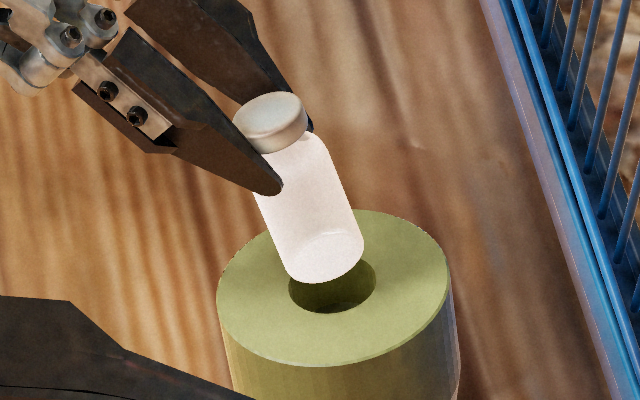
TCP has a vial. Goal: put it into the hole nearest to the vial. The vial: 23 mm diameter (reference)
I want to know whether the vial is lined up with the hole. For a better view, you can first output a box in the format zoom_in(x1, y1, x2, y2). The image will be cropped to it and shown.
zoom_in(130, 40, 480, 390)
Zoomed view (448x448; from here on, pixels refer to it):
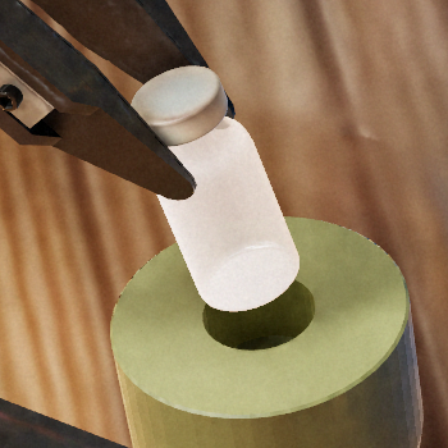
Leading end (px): x=251, y=279
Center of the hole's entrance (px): x=258, y=311
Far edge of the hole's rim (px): x=252, y=275
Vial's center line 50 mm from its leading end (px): x=176, y=100
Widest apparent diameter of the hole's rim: 114 px
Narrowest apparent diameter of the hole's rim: 75 px
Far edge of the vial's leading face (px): x=246, y=248
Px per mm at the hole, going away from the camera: 3.0
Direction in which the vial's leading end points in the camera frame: [0.31, 0.76, 0.57]
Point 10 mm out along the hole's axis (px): x=253, y=277
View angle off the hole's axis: 49 deg
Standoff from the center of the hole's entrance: 6 mm
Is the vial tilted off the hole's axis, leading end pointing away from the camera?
No
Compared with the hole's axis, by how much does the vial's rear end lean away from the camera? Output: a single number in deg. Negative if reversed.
3
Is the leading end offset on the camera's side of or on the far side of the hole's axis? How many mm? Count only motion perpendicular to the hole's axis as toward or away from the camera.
Far side, 4 mm
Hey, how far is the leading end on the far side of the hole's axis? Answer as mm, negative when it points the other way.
4
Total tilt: 11 deg
